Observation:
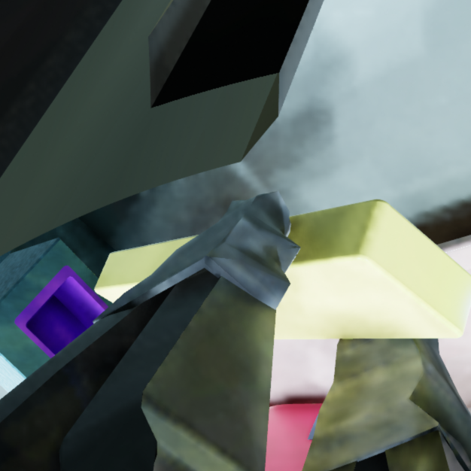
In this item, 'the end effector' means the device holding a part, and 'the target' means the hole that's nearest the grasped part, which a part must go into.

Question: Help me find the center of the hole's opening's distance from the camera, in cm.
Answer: 16.8 cm
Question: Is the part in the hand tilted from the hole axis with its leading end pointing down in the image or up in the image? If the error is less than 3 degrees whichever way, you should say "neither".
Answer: neither
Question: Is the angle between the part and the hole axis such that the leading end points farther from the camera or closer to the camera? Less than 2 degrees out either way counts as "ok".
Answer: Closer
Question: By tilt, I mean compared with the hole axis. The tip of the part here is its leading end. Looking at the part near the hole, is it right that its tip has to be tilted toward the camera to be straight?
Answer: No
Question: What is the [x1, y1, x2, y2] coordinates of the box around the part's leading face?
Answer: [90, 252, 189, 340]
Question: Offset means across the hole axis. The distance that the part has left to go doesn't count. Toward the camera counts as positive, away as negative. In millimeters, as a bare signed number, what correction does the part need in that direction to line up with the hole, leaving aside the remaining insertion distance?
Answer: 11
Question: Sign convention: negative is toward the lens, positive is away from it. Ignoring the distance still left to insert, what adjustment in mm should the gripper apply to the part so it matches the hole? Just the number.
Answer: -11
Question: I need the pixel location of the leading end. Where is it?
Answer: [142, 297]
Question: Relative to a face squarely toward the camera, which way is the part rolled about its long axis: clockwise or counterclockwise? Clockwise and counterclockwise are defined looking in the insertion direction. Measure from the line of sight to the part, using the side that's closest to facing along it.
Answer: Clockwise
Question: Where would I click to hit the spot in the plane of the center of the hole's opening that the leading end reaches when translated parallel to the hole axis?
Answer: [137, 297]
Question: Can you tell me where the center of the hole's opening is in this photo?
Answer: [94, 346]
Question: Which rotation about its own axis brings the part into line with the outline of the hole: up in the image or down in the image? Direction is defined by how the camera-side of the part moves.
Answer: Up
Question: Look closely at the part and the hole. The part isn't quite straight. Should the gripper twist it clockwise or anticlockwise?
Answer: clockwise
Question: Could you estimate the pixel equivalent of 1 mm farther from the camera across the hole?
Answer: 4.2
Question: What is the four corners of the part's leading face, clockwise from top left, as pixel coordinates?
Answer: [107, 252], [189, 303], [174, 340], [90, 290]
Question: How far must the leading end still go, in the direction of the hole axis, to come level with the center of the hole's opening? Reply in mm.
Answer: 2 mm
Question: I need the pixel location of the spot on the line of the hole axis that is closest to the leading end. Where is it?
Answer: [99, 347]
